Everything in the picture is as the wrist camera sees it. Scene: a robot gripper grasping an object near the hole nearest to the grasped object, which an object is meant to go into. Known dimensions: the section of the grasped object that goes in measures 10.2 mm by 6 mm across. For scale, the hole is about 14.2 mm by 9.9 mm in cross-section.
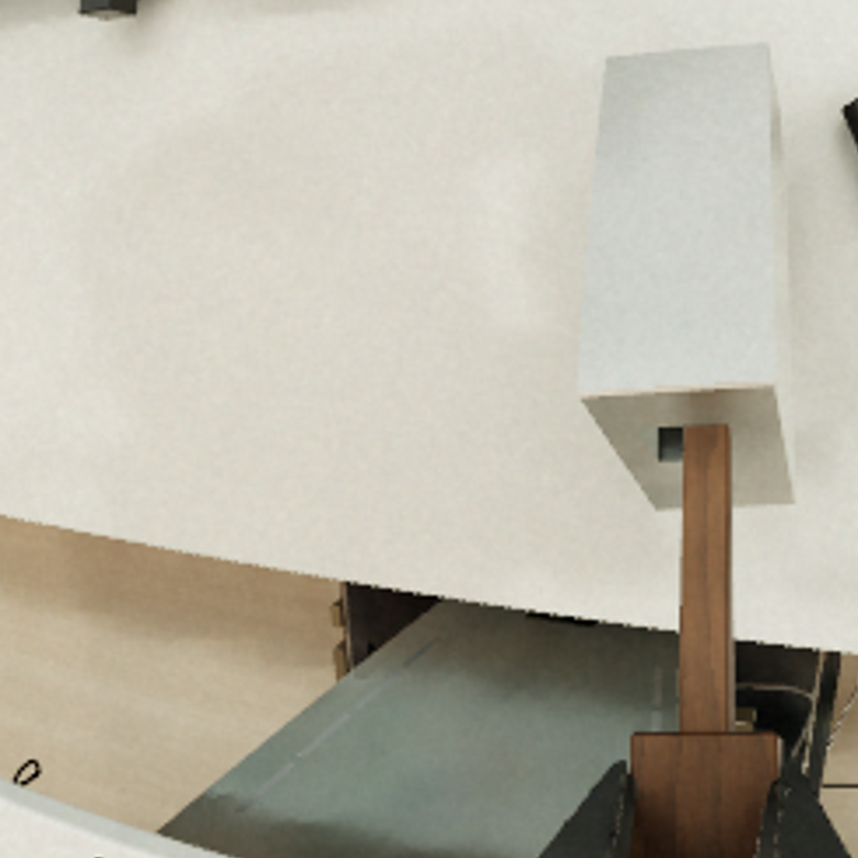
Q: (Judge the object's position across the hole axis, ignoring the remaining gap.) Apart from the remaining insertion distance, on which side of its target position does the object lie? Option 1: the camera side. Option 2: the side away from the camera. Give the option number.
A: 1

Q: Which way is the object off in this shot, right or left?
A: It's off to the right.

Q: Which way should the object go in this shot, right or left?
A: It should go left.
